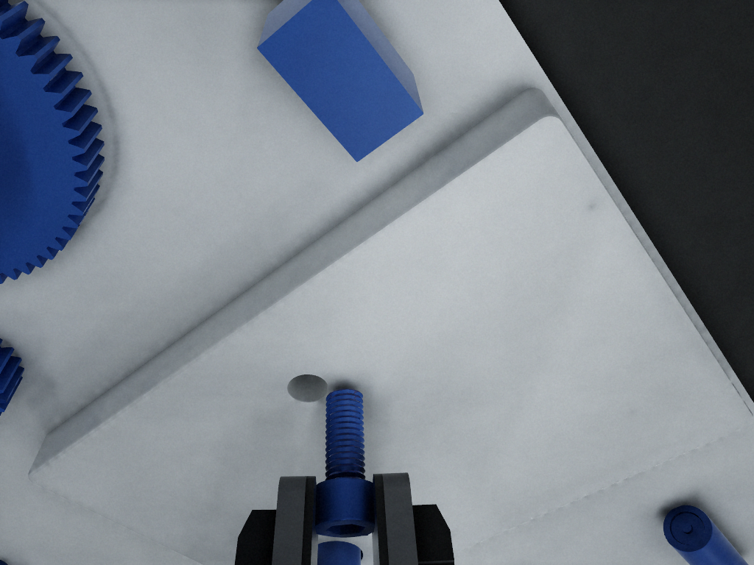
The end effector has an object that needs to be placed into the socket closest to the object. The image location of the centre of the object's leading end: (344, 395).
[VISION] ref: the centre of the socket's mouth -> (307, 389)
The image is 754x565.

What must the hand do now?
Swing the object's rear end 15.7 degrees nearer to the camera, pivoting on its leading end. Move the object 8 mm to the left. Then guide it straight in.
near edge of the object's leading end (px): (345, 387)
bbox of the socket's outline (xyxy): [287, 375, 327, 402]
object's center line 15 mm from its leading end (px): (344, 461)
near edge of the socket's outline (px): (307, 375)
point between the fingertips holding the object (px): (345, 529)
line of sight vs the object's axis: 63.9 degrees
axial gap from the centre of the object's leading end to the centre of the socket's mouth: 2 mm
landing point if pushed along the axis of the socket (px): (344, 387)
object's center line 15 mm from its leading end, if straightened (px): (344, 451)
